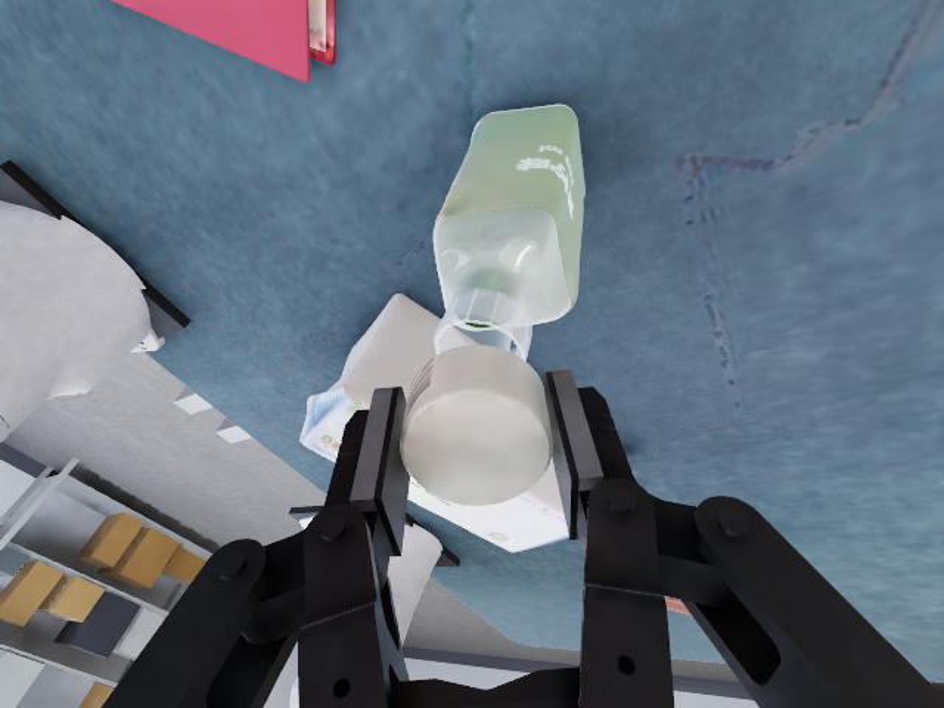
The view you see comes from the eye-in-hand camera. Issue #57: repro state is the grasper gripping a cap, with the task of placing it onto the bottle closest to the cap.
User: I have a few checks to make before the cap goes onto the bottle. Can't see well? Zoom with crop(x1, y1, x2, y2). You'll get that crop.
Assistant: crop(330, 110, 700, 480)
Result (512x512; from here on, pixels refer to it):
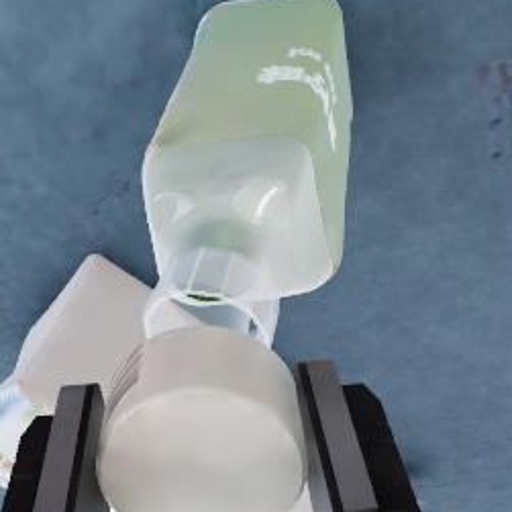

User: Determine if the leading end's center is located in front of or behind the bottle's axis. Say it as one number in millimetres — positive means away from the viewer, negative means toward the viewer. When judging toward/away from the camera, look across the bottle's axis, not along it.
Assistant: -17.7

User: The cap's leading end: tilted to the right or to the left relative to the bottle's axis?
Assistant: Left

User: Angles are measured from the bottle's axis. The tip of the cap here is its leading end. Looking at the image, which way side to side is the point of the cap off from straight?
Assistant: Left

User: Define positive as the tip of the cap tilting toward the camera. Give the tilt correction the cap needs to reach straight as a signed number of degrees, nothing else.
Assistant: 19.4

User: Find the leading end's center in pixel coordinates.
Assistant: (202, 409)

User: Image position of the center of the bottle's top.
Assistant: (205, 338)

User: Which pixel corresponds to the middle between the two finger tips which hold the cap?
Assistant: (201, 425)

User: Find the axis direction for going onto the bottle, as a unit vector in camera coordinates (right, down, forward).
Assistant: [0.24, -0.71, 0.66]

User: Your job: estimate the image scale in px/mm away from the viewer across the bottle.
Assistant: 2.6

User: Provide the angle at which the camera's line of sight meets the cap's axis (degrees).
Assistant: 35.9°

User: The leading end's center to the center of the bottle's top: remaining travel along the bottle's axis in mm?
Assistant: 34.1 mm

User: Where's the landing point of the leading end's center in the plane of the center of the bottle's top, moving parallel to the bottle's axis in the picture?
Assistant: (236, 294)

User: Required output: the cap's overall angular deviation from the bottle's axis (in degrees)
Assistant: 21.1°

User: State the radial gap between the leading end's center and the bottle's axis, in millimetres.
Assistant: 18.2 mm
